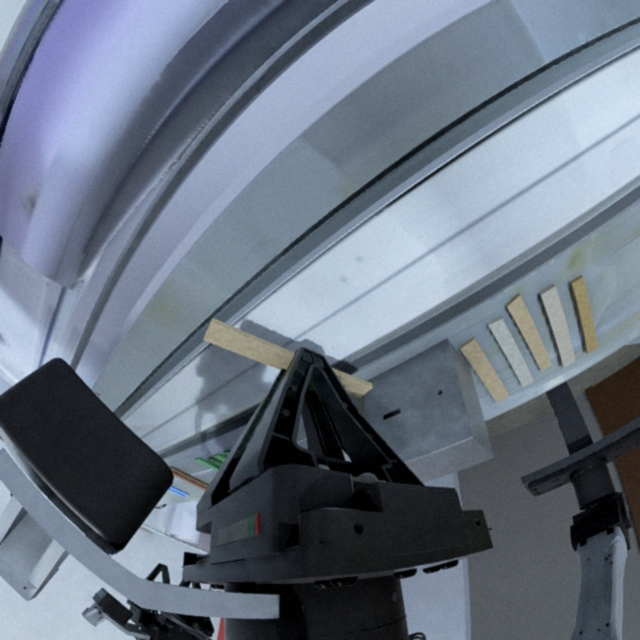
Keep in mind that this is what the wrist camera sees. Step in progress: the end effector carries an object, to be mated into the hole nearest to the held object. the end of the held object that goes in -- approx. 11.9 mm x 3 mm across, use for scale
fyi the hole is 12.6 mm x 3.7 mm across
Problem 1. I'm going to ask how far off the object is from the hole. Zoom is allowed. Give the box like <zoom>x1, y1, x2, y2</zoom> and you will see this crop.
<zoom>330, 320, 460, 450</zoom>
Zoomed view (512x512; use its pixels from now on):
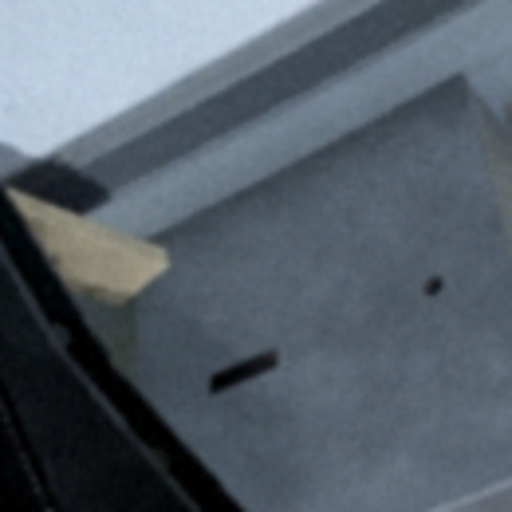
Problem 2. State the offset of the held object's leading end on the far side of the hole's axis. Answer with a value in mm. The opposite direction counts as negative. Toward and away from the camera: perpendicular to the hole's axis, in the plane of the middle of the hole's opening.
-8.0
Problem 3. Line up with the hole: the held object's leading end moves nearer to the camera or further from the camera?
Further
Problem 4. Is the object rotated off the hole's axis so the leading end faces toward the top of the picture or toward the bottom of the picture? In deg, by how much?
Up, 15°
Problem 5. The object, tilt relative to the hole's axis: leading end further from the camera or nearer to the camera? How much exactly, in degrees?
Nearer, 2°
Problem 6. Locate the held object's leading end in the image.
(144, 279)
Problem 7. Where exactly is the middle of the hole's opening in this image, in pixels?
(243, 371)
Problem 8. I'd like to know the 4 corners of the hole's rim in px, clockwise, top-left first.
(211, 375), (275, 347), (277, 366), (212, 394)
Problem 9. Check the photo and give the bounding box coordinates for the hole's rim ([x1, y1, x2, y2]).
[211, 347, 277, 394]
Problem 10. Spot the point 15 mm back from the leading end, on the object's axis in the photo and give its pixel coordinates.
(59, 249)
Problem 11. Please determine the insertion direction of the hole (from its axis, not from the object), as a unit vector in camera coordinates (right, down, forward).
[0.68, 0.59, 0.43]
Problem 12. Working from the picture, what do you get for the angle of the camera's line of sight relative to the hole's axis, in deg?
44°
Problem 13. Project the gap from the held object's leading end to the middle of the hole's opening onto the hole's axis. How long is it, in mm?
35.4 mm
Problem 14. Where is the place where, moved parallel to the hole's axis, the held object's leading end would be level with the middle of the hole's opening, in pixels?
(279, 383)
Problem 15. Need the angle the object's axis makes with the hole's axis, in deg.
15°
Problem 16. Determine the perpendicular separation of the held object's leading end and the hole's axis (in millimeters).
8.2 mm
